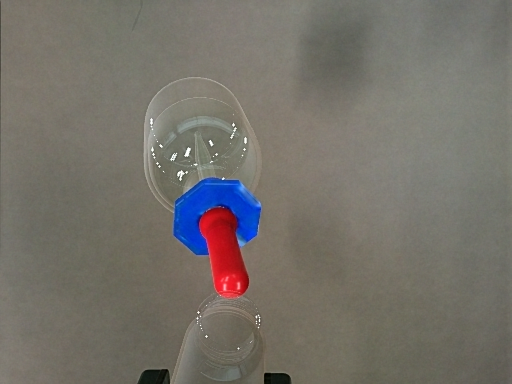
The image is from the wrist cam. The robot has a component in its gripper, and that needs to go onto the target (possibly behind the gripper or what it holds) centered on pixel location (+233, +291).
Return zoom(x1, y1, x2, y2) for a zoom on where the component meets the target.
zoom(120, 194, 310, 384)
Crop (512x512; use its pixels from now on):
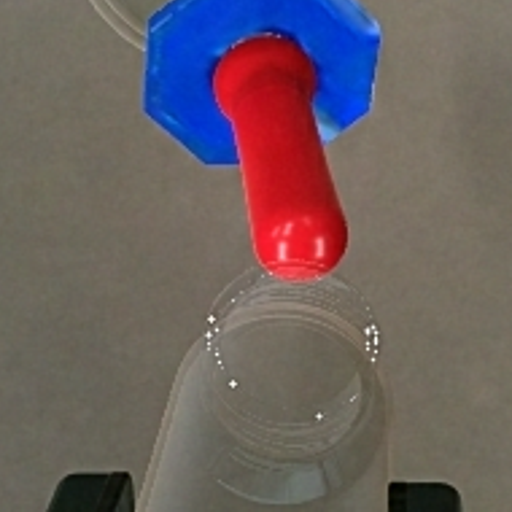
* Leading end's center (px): (293, 341)
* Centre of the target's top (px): (306, 261)
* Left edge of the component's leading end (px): (205, 356)
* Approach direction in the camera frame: [-0.18, -0.51, 0.84]
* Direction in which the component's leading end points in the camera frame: [0.02, -0.21, 0.98]
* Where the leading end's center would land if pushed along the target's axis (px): (286, 310)
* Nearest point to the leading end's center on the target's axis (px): (313, 292)
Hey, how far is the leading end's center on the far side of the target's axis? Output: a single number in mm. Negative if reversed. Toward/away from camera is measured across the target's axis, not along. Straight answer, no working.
7.5
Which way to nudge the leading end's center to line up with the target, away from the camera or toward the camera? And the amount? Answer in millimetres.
Toward, 7.5 mm
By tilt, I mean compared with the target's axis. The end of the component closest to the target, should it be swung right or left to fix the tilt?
It should be swung left.
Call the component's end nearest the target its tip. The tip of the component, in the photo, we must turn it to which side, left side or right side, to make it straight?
left
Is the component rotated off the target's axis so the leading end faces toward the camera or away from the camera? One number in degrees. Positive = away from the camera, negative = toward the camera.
21
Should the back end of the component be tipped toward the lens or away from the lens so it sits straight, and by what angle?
Away from the lens, 21°
